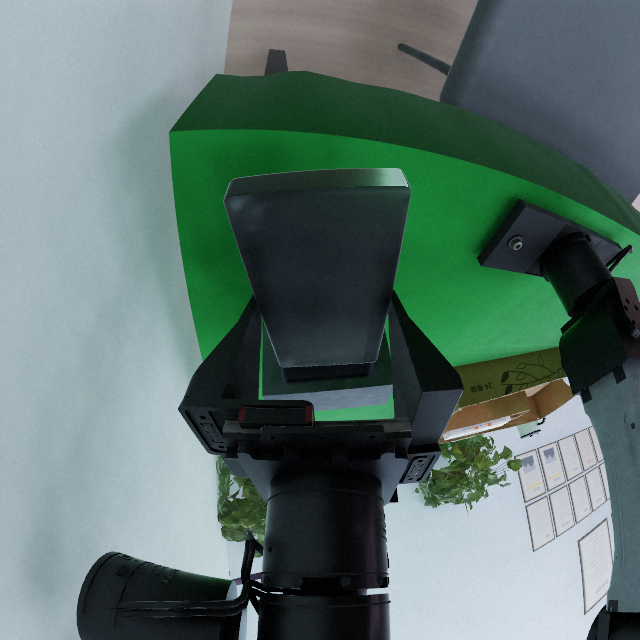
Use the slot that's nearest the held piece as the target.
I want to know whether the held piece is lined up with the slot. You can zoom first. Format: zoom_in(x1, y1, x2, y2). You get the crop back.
zoom_in(150, 60, 480, 390)
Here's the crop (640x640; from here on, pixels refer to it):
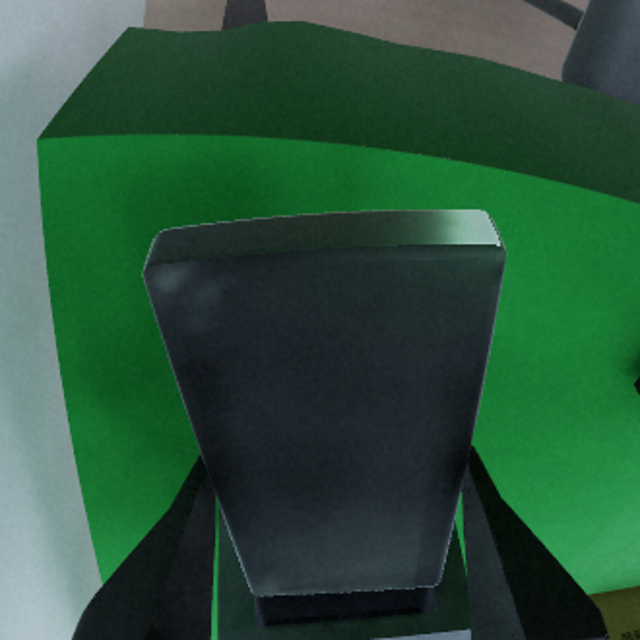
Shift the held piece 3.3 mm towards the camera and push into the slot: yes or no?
No. Turn the held piece 2° counterclockwise, as seen from its rear end. Then make that move, and guide it straight in.
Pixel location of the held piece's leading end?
[345, 574]
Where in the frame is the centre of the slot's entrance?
[344, 599]
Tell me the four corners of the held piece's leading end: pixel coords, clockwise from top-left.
[254, 561], [433, 551], [438, 587], [253, 598]
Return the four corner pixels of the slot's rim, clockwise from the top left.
[253, 586], [431, 571], [437, 611], [254, 627]
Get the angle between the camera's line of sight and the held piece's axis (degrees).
27°
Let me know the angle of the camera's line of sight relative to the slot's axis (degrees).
24°
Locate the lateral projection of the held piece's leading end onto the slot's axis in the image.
[344, 581]
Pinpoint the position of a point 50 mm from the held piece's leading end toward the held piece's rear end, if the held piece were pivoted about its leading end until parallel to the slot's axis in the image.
[344, 511]
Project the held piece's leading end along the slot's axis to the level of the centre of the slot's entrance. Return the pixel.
[345, 593]
